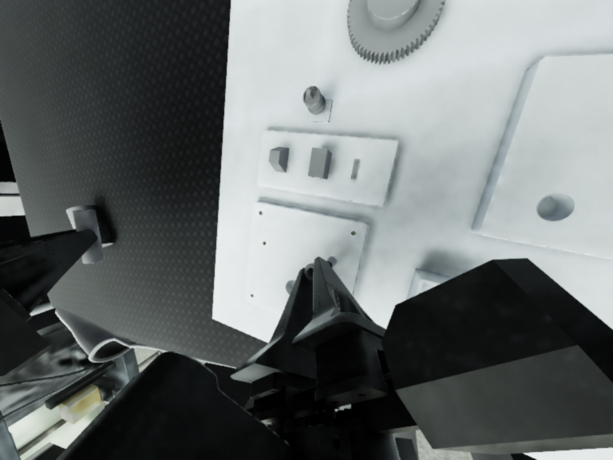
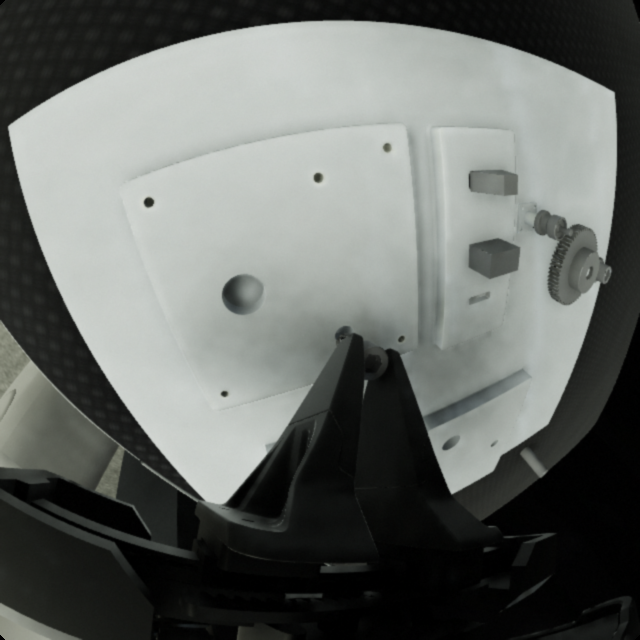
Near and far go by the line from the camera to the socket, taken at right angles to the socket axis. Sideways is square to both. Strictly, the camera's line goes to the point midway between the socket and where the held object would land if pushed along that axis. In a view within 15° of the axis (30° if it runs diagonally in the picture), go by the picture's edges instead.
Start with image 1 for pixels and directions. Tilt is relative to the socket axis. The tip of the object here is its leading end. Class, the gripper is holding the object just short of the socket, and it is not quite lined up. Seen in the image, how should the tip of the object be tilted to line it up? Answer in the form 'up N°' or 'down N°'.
up 6°
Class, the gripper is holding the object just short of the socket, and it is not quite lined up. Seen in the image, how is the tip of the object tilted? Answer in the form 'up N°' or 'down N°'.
down 6°
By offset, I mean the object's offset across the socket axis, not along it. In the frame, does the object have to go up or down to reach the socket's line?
It has to go up in the frame.
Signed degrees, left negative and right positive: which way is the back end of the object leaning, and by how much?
-14°
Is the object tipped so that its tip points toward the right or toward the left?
Its tip points toward the right.
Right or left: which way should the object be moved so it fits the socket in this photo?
right
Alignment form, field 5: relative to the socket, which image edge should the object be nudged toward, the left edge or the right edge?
Right edge
